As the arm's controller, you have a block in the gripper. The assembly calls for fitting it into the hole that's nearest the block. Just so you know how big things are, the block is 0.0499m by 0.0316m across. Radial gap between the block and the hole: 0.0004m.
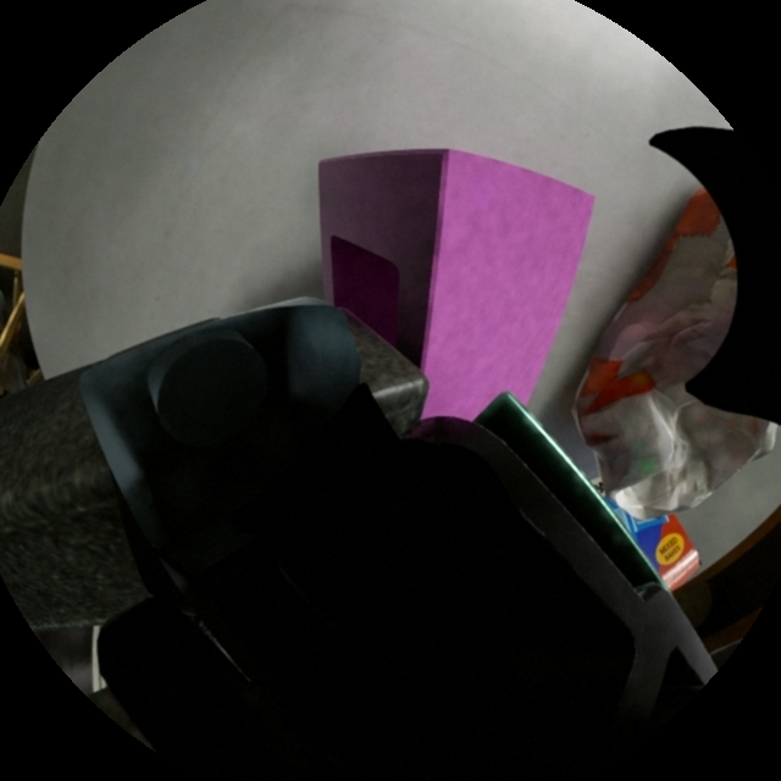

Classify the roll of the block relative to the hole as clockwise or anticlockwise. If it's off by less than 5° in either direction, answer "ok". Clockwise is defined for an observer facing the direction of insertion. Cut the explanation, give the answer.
ok
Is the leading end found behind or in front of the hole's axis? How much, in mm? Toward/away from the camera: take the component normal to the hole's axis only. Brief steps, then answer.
Leading end at [370, 427], hole at [359, 344]
Gap along the axis ≈ 5.5 mm
Pushed straight in, it lands at [390, 419]
Its miss has a component of 4.2 px toward the viewer
Scale that way ≈ 1.52 px/mm
Offset = 4.2 / 1.52 = 2.8 mm
Final answer: 2.8 mm in front
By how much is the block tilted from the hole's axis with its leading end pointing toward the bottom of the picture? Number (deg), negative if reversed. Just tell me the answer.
4
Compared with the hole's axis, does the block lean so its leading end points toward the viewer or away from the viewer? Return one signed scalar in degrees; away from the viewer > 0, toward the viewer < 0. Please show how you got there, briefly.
If it were straight, the block would be seen about 72° from end-on
It's seen about 65° from end-on
Its rear end leans 72 - 65 = 7° toward the viewer, so its leading end points away from the viewer
Final answer: 7
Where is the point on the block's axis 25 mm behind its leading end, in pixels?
[268, 462]
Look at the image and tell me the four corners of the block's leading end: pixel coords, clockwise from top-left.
[347, 304], [438, 378], [392, 527], [338, 450]
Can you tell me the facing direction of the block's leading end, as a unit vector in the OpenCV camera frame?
[0.82, -0.24, 0.51]
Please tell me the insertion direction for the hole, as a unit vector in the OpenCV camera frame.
[0.85, -0.32, 0.41]
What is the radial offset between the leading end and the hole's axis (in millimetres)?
20.1
